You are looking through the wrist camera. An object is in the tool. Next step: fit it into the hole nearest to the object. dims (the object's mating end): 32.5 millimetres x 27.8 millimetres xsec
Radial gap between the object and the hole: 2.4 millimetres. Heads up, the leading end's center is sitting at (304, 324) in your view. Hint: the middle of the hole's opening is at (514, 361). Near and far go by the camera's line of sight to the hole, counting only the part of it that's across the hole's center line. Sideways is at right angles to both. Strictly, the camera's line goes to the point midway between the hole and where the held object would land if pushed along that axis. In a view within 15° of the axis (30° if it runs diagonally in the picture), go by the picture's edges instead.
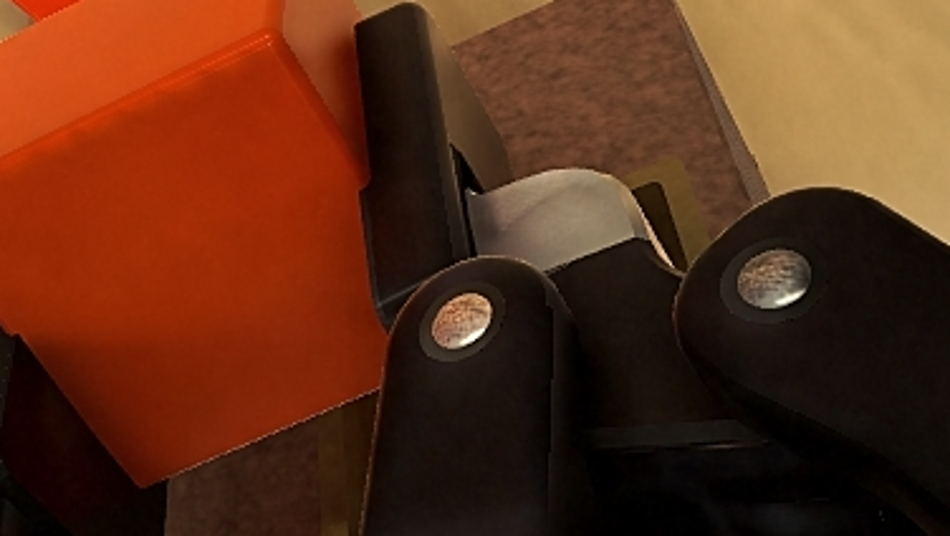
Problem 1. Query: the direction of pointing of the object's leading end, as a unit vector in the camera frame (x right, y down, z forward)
[0.48, 0.80, 0.36]
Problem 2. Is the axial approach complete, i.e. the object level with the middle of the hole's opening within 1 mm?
no
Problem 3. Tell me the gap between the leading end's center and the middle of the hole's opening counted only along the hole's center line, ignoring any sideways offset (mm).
17.9
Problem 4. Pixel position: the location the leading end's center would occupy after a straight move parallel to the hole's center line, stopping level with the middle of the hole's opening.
(393, 441)
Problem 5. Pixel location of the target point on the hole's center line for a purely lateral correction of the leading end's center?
(433, 239)
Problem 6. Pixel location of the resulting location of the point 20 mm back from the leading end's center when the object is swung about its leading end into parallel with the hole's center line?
(191, 174)
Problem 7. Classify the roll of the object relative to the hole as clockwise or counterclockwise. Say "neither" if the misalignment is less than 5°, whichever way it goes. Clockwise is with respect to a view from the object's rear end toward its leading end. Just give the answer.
neither
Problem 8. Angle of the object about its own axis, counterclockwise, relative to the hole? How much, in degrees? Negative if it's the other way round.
1
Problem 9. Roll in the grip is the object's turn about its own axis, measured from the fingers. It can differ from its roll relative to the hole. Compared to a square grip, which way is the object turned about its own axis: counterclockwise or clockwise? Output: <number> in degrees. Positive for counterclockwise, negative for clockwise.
1
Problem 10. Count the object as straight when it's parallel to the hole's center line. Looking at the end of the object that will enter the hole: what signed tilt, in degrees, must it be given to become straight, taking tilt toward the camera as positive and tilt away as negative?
-9°
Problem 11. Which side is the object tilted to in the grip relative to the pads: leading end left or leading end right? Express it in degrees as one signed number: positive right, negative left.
1
